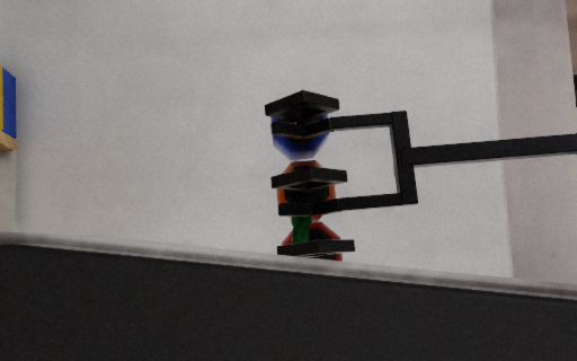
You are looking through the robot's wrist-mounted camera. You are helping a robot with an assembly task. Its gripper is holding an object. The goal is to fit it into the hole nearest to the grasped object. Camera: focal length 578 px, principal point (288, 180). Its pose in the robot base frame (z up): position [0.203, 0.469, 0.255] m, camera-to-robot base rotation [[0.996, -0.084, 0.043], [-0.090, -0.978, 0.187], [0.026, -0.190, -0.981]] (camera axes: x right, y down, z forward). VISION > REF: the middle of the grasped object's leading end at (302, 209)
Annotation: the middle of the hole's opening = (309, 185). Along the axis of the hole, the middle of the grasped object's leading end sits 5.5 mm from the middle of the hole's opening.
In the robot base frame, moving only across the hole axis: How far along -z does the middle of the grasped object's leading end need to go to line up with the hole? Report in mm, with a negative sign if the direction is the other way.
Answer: -4.7
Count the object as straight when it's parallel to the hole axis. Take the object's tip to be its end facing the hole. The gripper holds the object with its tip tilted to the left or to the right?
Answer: The tip is tilted to the right.
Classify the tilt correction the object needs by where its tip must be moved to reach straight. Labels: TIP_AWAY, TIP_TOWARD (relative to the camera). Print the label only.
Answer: TIP_AWAY
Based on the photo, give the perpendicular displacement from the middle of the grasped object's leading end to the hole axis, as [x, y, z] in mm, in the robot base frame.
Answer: [2.1, -0.1, 4.7]
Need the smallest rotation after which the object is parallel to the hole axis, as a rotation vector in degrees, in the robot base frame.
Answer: [-10, 0, 9]
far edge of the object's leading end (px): (302, 209)
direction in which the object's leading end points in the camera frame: [0.07, -1.00, 0.00]
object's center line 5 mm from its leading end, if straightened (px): (304, 229)
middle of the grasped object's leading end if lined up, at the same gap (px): (311, 206)
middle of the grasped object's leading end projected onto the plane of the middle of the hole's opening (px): (300, 188)
